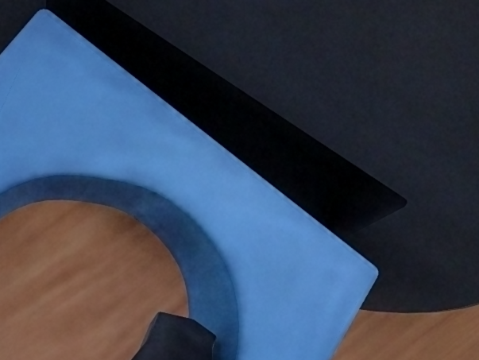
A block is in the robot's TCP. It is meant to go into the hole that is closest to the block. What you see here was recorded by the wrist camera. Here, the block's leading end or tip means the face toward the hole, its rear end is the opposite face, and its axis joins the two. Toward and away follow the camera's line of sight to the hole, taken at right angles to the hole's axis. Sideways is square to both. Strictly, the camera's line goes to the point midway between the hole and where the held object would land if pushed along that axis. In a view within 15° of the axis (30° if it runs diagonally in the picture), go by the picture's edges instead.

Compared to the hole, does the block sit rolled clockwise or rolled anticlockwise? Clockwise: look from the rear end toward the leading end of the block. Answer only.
clockwise
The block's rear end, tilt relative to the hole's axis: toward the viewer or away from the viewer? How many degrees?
10° away
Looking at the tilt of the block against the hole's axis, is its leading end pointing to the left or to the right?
right
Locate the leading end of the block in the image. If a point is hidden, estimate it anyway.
(196, 163)
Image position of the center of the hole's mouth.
(205, 131)
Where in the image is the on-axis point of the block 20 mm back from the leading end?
(124, 261)
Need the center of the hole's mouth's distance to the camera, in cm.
9.9 cm
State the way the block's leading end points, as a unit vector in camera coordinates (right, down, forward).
[0.54, -0.78, 0.32]
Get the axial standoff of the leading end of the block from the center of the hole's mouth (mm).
6.1
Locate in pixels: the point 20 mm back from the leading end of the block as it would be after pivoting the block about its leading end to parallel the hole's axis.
(131, 261)
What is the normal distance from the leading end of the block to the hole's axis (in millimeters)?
1.7
